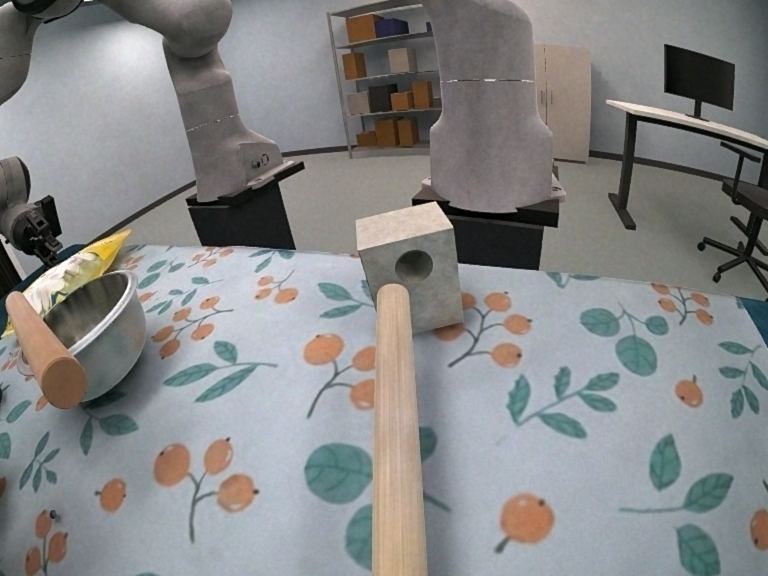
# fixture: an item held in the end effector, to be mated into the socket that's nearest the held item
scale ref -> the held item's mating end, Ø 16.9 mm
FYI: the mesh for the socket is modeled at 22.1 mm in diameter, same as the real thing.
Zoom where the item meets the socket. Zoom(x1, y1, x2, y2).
zoom(310, 210, 510, 410)
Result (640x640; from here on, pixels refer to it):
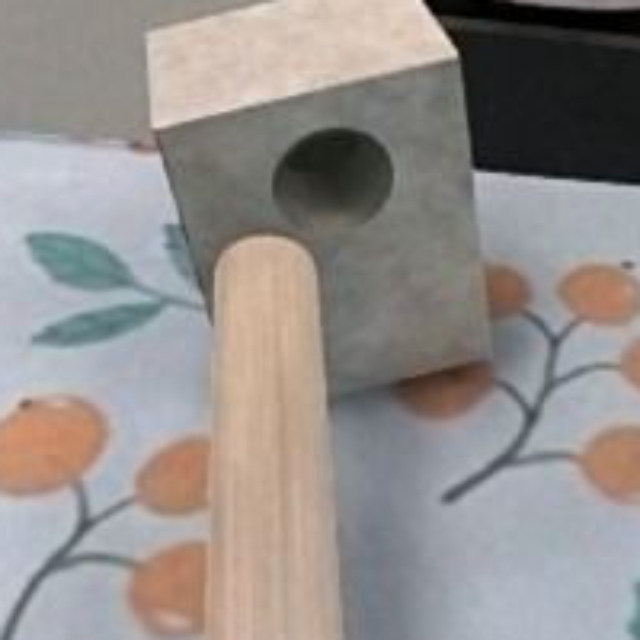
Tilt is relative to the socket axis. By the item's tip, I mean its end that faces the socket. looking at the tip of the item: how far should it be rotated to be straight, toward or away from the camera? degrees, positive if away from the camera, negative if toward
+3°
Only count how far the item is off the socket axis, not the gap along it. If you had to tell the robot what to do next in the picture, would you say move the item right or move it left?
I'd say move it right.
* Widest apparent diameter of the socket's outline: 124 px
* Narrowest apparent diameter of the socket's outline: 105 px
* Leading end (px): (265, 272)
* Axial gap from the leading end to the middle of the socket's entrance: 16.4 mm
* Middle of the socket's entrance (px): (333, 182)
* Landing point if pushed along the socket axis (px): (254, 220)
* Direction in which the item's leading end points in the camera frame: [0.00, -0.62, 0.79]
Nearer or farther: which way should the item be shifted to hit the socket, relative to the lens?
Nearer
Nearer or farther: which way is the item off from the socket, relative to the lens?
Farther
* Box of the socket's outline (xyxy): [272, 127, 393, 234]
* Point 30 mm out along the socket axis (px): (366, 279)
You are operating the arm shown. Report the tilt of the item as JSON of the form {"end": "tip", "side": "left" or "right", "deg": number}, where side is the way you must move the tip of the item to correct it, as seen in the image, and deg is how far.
{"end": "tip", "side": "left", "deg": 7}
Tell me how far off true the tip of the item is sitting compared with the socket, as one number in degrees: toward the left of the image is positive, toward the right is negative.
-7°
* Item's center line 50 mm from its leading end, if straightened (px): (311, 489)
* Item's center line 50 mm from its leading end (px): (272, 509)
